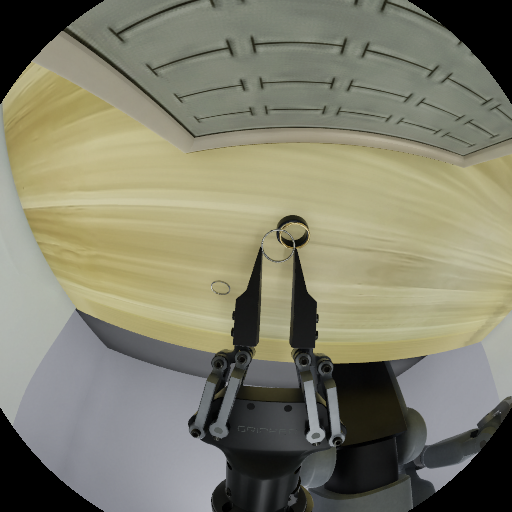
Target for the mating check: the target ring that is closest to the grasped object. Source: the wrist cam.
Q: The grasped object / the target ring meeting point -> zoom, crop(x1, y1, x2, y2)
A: crop(210, 190, 310, 290)
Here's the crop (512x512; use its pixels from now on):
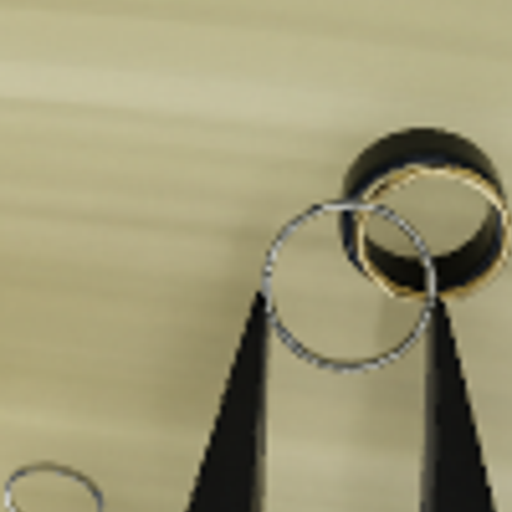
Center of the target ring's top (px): [435, 240]
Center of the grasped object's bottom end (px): [348, 284]
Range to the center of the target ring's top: 14.1 cm
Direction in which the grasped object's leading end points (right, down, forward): [0.11, -0.22, 0.97]
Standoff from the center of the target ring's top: 1.4 cm
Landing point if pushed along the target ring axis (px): [348, 223]
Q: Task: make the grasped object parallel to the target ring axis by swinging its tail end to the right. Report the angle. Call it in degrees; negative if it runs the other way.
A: -2
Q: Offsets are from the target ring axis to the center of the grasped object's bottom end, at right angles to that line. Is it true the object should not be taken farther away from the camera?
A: No
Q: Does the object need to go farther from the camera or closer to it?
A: Farther from the camera, by 3 mm.
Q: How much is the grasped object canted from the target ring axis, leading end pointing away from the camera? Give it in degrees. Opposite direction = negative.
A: 25
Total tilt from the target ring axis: 25°
